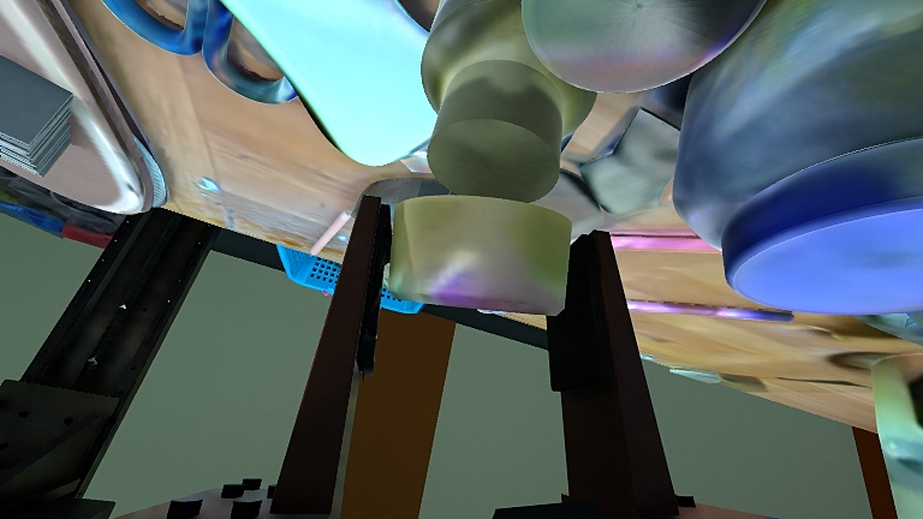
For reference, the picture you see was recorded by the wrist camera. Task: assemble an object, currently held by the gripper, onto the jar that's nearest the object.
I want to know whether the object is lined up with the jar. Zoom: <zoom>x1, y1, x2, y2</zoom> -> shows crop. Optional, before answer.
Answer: <zoom>320, 60, 610, 350</zoom>
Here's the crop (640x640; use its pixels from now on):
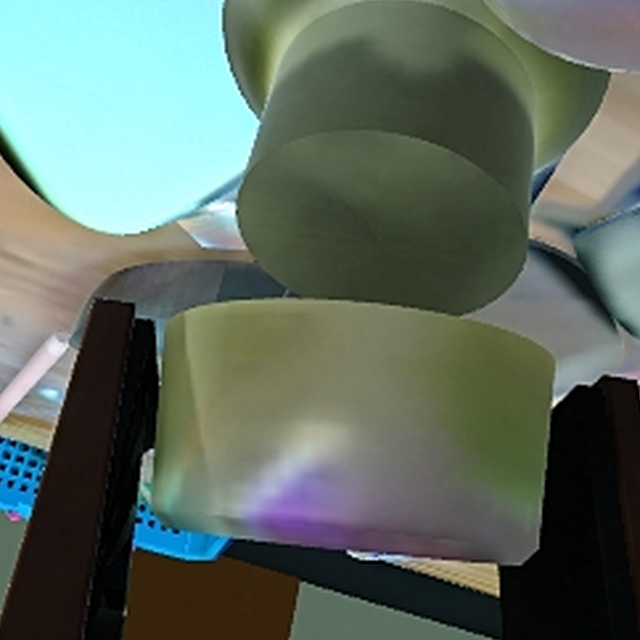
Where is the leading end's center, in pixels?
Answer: (357, 356)
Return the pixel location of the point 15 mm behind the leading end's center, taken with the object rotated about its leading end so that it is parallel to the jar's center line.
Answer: (336, 468)
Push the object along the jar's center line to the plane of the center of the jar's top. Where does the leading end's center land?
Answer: (378, 241)
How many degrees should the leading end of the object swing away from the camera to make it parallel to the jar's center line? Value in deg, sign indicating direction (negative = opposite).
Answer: 18
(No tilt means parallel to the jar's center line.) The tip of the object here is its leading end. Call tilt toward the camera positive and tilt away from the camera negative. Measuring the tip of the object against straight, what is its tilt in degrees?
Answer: +18°
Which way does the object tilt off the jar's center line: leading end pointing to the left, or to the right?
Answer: left
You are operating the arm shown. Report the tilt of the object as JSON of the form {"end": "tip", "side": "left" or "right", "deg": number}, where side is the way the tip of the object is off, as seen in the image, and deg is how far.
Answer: {"end": "tip", "side": "left", "deg": 5}
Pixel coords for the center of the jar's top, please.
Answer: (379, 242)
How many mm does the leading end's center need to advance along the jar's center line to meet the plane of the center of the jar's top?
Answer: 17.7 mm
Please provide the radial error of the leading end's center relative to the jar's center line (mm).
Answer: 0.2
